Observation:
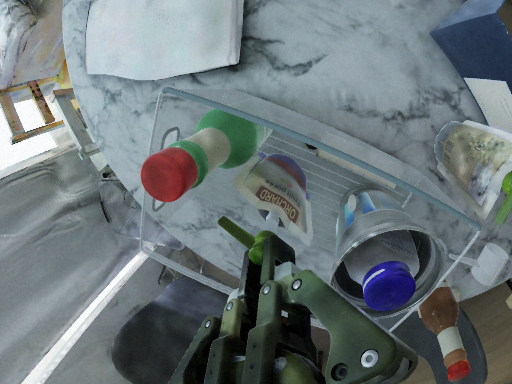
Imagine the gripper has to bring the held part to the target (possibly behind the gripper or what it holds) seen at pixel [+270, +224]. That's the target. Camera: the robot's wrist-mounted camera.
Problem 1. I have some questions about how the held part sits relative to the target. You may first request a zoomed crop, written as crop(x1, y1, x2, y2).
crop(220, 190, 320, 290)
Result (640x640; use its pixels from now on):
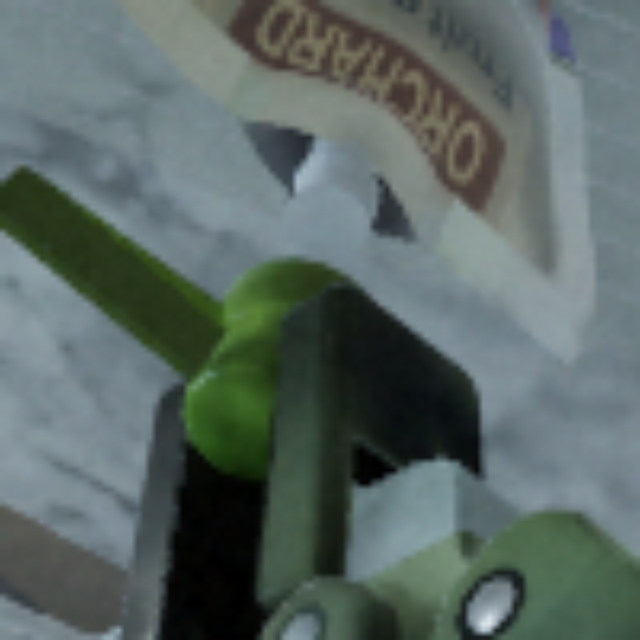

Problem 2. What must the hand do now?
Tilt the held part's rear end 8° right and 4° away from the camera, pivoting on its leading end. Move the held part 1.8 mm left and 3.5 mm towards the camera. Then push it straight on.

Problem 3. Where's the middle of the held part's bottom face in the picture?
[310, 326]

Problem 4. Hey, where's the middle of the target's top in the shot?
[326, 223]

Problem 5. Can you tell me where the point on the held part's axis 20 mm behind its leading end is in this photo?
[248, 425]

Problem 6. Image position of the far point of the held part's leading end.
[288, 390]

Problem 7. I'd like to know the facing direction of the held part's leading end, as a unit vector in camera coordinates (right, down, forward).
[0.33, -0.29, 0.90]

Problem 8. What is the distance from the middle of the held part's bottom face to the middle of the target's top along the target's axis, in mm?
14.3 mm

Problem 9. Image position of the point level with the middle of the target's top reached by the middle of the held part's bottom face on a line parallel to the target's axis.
[333, 253]

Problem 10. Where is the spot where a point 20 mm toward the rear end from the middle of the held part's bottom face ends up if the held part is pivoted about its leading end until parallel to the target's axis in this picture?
[272, 447]
